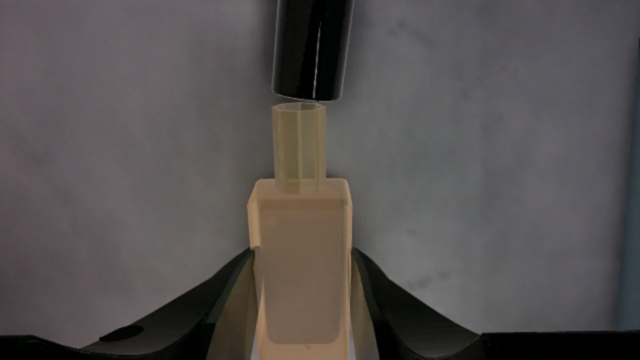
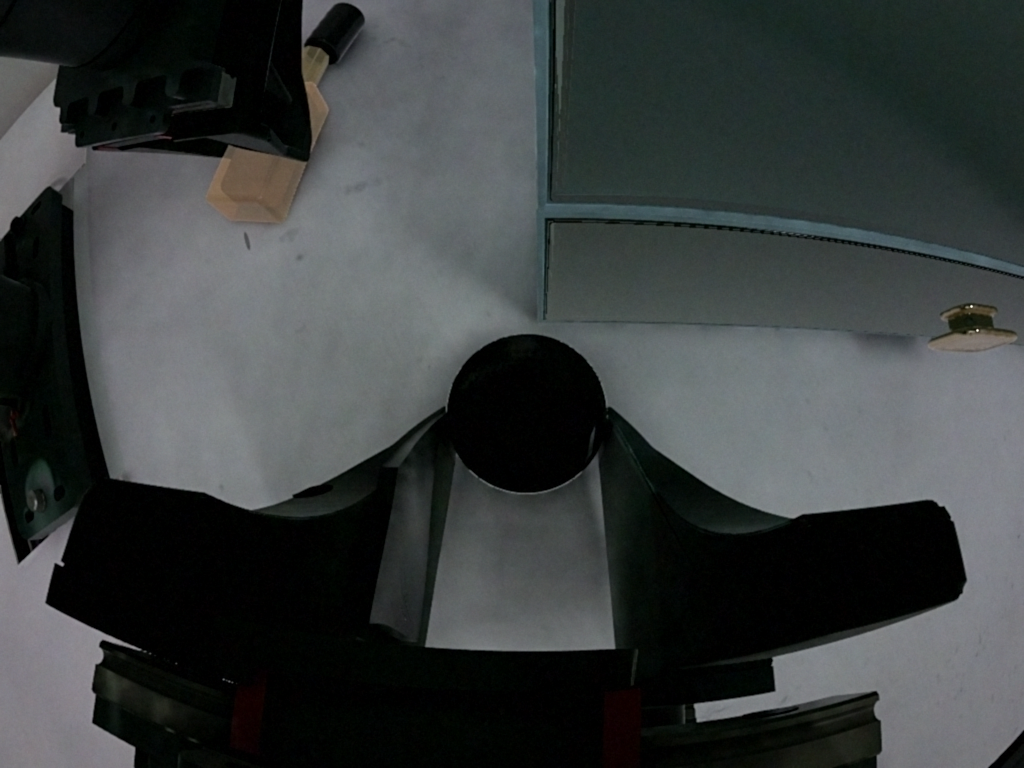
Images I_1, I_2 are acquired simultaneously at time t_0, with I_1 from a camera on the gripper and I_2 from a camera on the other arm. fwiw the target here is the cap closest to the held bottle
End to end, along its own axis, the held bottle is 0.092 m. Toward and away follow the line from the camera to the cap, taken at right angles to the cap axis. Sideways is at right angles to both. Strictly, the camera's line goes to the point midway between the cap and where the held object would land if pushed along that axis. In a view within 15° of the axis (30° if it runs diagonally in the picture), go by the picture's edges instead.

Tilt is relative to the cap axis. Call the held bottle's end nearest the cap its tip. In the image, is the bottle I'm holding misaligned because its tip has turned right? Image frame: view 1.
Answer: No

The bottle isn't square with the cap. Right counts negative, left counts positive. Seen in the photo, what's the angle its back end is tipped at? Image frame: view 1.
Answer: -7°

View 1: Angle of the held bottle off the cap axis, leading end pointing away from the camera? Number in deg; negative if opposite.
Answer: 0
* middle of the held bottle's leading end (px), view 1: [298, 106]
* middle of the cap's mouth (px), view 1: [306, 95]
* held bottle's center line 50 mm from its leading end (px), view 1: [302, 249]
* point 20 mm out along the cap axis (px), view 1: [300, 157]
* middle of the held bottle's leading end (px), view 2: [314, 56]
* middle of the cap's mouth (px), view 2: [321, 52]
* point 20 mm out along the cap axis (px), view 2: [302, 80]
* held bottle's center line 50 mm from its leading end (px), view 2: [275, 132]
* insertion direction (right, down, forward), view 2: [0.30, -0.95, 0.13]
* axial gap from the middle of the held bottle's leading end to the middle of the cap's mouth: 0.37 cm
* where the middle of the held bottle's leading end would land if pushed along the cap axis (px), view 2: [317, 51]
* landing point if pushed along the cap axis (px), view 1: [299, 94]
